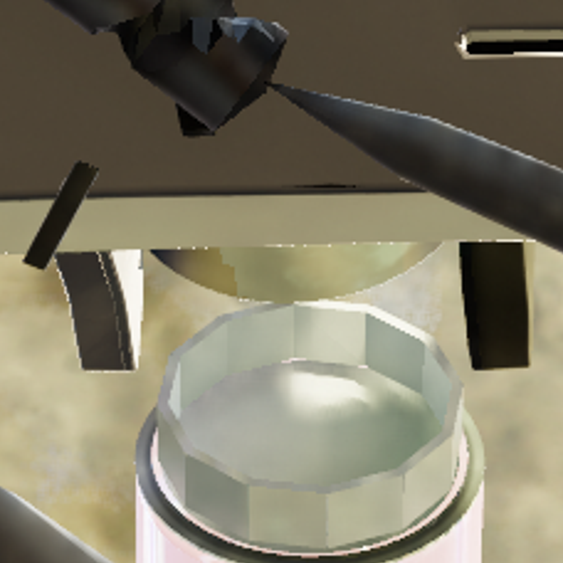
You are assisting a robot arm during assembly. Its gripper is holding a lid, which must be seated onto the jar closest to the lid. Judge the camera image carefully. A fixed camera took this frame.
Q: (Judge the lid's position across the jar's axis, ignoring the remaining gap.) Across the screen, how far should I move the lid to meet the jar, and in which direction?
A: 1.4 mm to the right
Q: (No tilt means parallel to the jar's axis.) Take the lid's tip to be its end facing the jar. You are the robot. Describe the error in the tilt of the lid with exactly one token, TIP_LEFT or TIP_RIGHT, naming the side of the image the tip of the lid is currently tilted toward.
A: TIP_RIGHT
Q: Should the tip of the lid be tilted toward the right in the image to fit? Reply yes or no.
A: no
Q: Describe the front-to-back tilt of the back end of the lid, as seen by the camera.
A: Leaning toward the camera
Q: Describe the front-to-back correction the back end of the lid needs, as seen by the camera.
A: Leaning away from the camera
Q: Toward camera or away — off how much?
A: 2.0 mm toward the camera.
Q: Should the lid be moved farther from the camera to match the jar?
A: Yes
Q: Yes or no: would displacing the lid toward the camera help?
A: No
